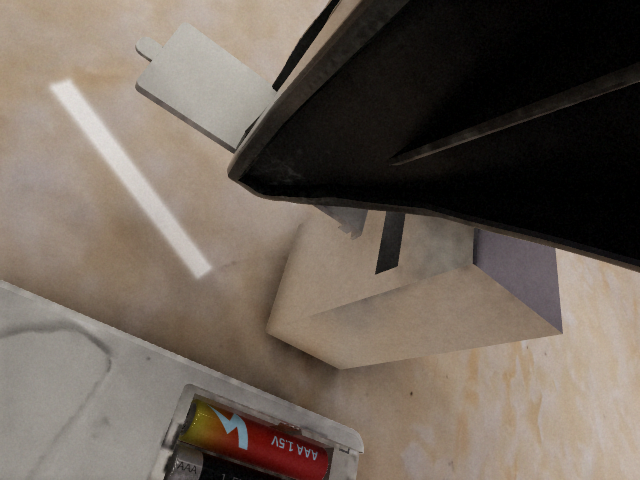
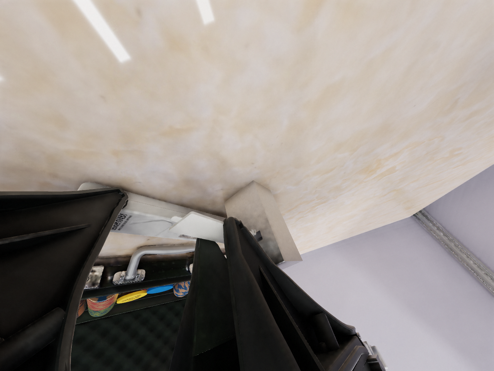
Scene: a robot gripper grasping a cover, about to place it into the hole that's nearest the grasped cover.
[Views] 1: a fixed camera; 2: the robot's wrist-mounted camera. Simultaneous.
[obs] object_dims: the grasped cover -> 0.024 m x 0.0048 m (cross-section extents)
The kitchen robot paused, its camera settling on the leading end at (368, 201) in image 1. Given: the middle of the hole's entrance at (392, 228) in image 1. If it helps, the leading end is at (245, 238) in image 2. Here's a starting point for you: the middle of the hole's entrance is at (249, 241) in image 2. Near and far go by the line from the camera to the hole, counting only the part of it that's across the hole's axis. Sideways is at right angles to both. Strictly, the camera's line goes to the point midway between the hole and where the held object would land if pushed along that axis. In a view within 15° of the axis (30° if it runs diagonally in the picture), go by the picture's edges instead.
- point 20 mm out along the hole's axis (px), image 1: (339, 188)
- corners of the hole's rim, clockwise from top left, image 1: (388, 196), (409, 185), (397, 266), (374, 274)
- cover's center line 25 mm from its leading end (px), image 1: (292, 149)
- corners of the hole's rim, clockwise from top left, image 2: (238, 243), (259, 230), (262, 239), (240, 251)
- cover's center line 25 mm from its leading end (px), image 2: (223, 231)
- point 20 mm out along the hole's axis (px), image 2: (234, 239)
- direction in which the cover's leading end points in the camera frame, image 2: [0.63, 0.41, 0.66]
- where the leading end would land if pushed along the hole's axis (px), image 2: (252, 239)
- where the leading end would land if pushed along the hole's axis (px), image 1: (392, 220)

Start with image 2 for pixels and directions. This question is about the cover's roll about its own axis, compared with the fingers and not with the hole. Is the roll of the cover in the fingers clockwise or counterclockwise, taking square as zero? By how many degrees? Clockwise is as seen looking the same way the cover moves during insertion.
1° clockwise

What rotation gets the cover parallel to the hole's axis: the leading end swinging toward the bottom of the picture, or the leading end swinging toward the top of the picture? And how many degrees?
5° up

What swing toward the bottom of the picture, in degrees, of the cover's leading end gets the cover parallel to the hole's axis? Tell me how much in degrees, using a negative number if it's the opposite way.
-5

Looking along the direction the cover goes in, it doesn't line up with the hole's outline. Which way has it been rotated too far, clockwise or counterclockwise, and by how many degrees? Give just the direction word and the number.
clockwise 2

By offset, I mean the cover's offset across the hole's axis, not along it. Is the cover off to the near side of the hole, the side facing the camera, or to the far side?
near

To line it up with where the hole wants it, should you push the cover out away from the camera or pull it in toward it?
Push out

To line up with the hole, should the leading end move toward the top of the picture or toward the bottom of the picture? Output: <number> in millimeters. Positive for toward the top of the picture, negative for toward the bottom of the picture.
-2

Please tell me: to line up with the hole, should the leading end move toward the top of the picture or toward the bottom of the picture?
down

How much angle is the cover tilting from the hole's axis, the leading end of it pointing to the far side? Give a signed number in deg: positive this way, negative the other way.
-1

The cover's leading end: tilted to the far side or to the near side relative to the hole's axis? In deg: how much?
1° to the near side
